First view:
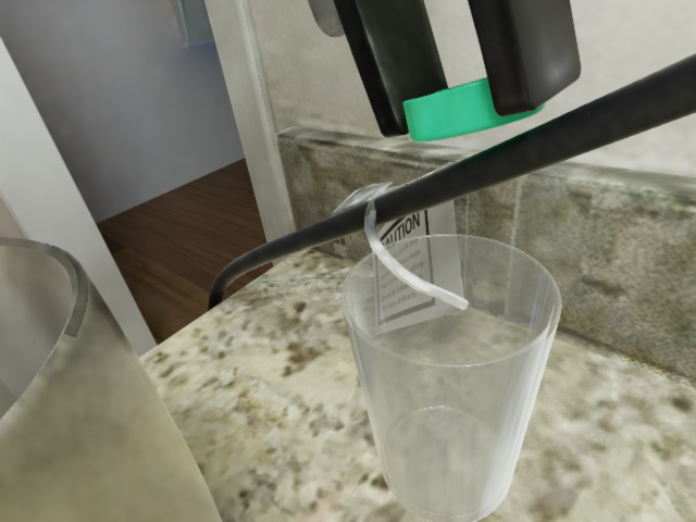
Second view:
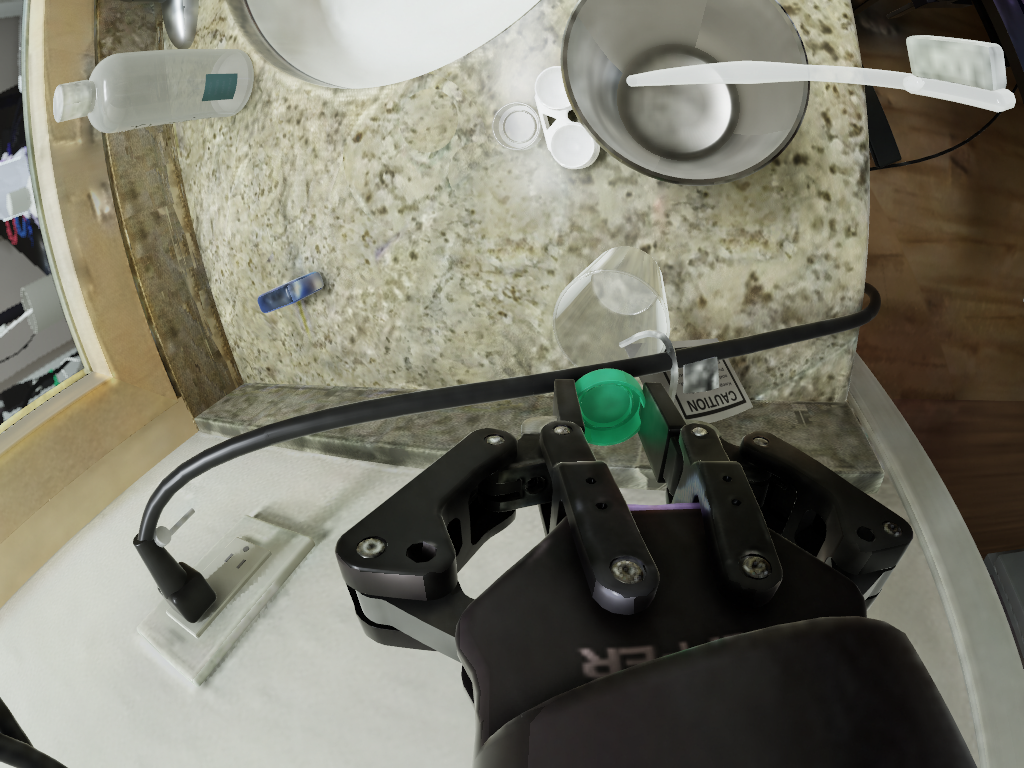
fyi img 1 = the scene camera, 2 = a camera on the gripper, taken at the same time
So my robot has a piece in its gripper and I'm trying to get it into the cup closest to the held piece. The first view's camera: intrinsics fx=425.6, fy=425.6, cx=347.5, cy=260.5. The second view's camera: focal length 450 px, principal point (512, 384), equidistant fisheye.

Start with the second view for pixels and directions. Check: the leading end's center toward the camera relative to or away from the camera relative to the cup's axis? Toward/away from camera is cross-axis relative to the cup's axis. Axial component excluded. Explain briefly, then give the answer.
The second view: leading end at (605, 400), cup at (610, 327)
The first view: leading end at (475, 125), cup at (445, 286)
Let g be the gap along the axis, d the offset away from the second view's camera, and s the offset to the right in the second view
s ≈ 7.2 mm
In the second view it looks 27.3 mm out along the axis: 0.38 g + 0.92 d - 0.04 s = 27.3
In the first view it looks 37.4 mm out along the axis: 0.79 g + 0.41 d + 0.45 s = 37.4
Solving: g = 35.2 mm, d = 15.4 mm
Answer: away
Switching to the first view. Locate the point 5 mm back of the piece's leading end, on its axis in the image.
(471, 103)
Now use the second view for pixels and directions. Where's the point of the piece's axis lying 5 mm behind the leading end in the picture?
(606, 408)
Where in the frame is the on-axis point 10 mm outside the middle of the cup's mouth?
(607, 336)
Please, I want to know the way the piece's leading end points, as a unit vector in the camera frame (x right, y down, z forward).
[0.05, -0.54, 0.84]
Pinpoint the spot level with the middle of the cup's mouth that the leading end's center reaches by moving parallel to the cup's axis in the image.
(616, 362)
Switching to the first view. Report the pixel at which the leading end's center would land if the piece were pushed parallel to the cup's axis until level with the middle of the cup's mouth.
(469, 252)
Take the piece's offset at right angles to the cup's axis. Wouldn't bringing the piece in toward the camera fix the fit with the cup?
Yes
